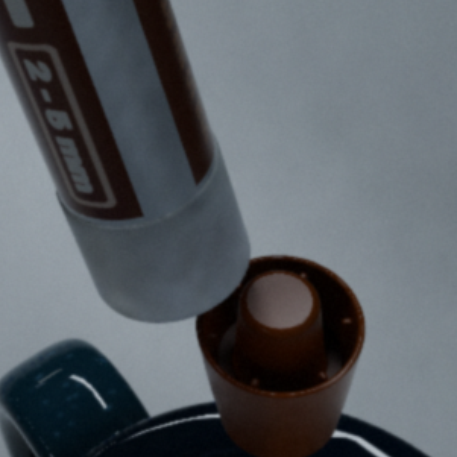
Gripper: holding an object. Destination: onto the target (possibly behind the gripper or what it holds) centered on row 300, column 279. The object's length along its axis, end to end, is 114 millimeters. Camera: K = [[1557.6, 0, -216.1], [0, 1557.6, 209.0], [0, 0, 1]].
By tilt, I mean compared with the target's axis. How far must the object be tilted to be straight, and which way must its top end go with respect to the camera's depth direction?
11.3 degrees, top end toward the camera
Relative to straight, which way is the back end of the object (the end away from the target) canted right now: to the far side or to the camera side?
Far side
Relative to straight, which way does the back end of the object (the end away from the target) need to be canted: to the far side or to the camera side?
Camera side
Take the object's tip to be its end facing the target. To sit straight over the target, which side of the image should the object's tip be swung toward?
Left
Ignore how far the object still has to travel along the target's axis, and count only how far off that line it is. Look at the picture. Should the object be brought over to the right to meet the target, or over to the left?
right
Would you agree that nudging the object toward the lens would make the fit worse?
No
